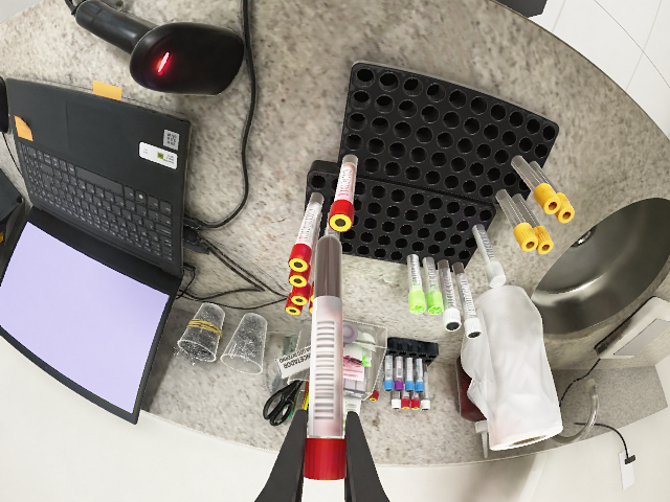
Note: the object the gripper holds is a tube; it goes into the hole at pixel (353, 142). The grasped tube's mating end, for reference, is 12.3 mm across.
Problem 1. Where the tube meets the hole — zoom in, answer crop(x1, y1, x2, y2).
crop(240, 50, 520, 330)
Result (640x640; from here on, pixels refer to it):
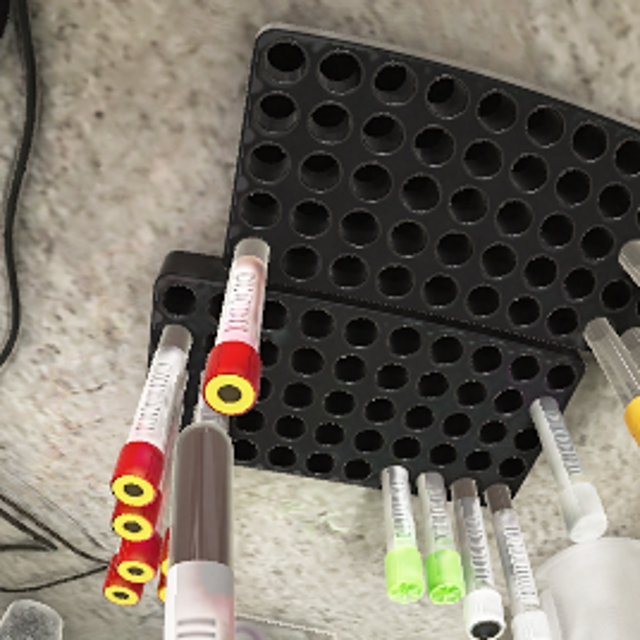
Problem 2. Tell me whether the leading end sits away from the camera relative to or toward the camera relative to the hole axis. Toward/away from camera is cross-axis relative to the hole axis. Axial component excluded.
away
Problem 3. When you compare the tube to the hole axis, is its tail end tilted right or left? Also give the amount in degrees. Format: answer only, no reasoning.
7° right
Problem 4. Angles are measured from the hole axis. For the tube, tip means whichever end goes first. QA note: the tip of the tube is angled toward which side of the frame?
Left
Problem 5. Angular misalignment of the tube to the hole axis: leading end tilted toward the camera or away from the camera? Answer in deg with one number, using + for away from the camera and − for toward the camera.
-10
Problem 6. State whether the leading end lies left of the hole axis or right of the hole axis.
left
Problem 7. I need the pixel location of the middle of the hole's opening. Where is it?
(260, 210)
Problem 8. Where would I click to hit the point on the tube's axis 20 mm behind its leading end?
(202, 506)
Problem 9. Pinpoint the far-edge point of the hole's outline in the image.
(257, 227)
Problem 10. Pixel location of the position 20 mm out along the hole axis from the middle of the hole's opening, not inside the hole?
(257, 232)
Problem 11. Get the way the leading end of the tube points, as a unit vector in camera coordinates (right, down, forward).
[0.01, -0.81, 0.59]
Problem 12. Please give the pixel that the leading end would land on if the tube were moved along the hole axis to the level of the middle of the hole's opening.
(244, 221)
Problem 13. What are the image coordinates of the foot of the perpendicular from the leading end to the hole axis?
(230, 413)
